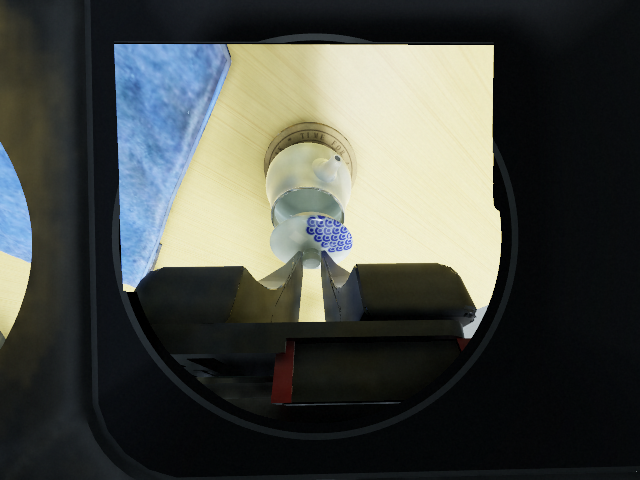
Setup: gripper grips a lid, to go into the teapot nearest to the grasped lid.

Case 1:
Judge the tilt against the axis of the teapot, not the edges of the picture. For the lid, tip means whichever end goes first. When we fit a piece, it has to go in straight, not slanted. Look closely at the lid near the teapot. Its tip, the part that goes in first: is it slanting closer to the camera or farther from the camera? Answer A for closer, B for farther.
A

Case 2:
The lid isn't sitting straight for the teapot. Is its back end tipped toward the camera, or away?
Away

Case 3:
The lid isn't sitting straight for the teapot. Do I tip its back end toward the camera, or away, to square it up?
Toward

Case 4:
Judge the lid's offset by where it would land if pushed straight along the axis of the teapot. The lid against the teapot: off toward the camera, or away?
away

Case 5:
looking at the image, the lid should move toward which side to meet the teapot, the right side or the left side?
the left side
